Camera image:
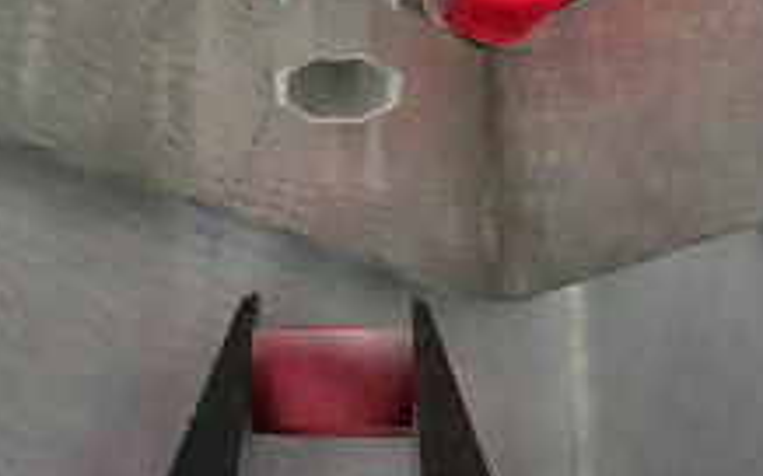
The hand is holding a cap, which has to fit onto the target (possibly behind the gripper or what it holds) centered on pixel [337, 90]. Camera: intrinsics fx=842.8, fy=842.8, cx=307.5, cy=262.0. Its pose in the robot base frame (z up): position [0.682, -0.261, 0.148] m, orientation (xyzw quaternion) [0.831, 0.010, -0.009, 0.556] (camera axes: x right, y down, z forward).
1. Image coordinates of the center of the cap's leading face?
(333, 333)
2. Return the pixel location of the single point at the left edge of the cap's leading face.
(246, 332)
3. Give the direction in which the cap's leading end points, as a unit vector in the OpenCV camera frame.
[0.01, -0.98, 0.18]
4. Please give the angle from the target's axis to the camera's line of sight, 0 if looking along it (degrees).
56.0 deg
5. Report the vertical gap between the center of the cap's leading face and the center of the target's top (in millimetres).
31 mm
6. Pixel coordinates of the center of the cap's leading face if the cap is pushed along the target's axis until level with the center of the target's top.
(336, 129)
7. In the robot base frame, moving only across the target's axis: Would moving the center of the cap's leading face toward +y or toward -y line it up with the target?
+y
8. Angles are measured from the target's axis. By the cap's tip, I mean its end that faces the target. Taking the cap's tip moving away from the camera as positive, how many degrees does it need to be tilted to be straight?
12.2°
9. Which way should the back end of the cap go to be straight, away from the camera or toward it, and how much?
Toward the camera, 12.2 degrees.
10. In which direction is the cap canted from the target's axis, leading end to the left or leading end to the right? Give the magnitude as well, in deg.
Left, 0.3 deg
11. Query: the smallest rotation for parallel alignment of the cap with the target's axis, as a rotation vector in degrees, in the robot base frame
[-12, -1, 0]
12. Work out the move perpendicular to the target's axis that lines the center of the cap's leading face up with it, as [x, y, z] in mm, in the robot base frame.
[-0.4, 9.9, 0.0]
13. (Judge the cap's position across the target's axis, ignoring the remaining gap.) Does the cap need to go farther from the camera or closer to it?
Closer to the camera, by 10 mm.
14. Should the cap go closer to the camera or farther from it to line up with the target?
Closer
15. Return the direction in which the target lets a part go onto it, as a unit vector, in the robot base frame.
[0.00, 0.00, -1.00]
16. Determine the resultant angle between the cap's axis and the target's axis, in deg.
12.2 deg
